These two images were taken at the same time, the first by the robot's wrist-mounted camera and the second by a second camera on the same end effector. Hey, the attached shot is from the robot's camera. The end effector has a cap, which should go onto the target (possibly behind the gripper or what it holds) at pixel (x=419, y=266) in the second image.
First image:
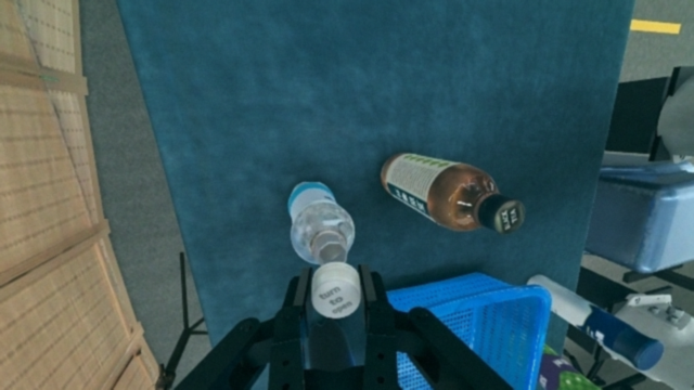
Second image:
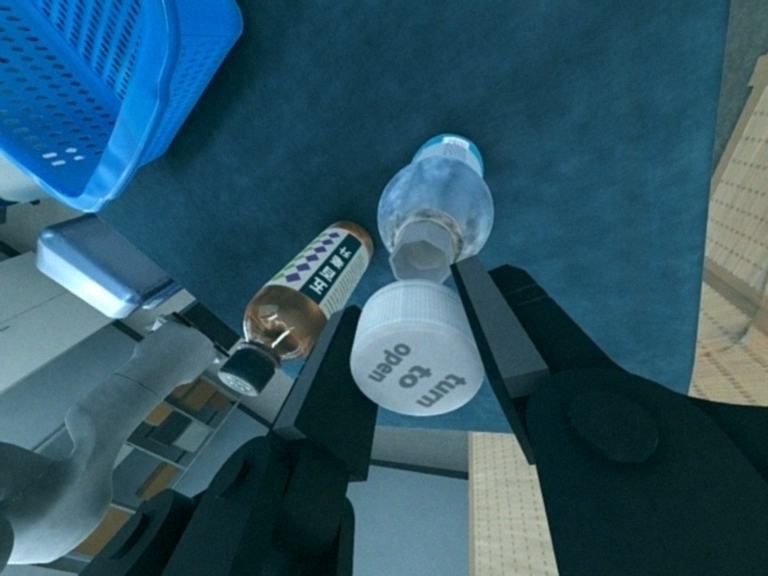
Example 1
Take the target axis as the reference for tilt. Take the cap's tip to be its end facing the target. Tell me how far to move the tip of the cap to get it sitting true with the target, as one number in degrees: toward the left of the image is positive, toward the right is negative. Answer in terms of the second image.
-7°
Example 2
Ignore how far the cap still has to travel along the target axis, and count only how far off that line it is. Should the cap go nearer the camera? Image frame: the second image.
No
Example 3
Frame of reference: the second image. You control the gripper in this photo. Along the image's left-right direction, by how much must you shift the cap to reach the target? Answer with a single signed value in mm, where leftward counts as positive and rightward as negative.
+3.6 mm
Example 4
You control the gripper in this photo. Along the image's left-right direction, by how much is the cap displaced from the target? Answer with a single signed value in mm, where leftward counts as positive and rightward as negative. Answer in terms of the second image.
-3.6 mm
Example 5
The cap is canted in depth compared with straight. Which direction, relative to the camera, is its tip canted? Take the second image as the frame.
Away from the camera
